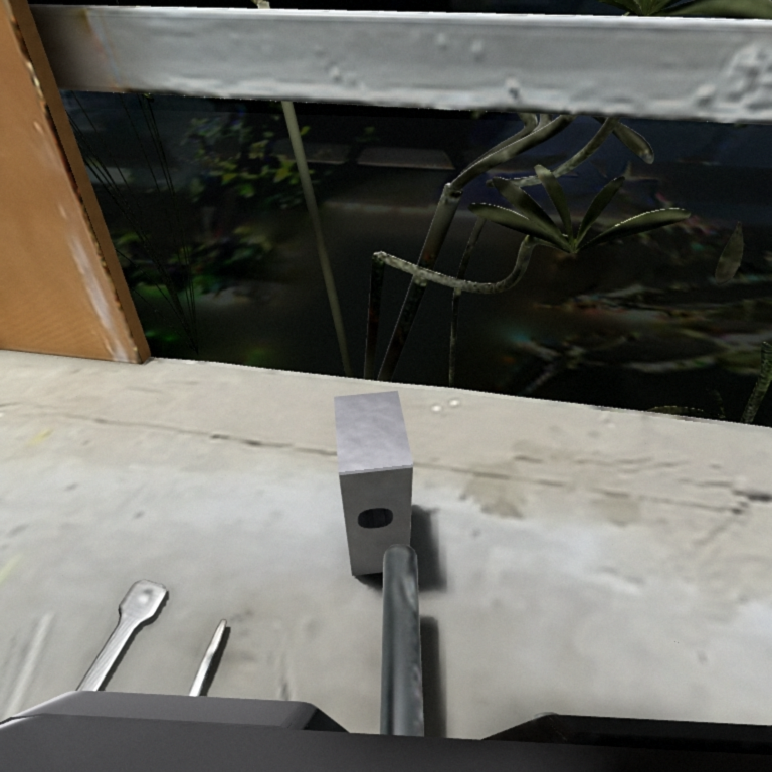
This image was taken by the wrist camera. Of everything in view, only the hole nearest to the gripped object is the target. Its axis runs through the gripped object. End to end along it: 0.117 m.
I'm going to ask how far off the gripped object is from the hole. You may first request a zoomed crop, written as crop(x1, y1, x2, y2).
crop(300, 470, 500, 670)
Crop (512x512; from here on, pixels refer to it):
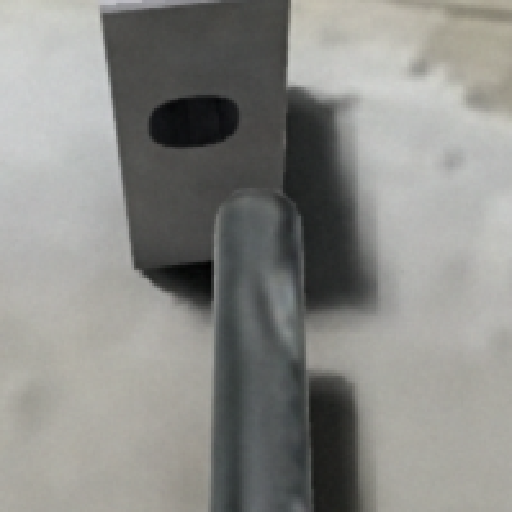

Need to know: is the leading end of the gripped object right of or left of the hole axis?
right

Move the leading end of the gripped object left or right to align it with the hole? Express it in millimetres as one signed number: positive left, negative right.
+5.5

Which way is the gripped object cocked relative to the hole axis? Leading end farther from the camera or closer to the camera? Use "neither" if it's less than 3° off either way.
farther

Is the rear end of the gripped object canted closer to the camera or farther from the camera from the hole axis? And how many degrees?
closer, 5°

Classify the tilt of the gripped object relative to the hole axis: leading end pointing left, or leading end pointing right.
right

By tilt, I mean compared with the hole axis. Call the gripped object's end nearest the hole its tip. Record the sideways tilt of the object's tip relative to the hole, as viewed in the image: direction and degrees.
Right, 8°
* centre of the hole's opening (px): [194, 122]
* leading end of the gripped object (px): [257, 203]
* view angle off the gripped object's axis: 57°
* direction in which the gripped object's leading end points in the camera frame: [0.02, -0.61, 0.79]
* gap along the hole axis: 9.5 mm
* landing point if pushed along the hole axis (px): [245, 124]
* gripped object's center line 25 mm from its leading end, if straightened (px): [298, 463]
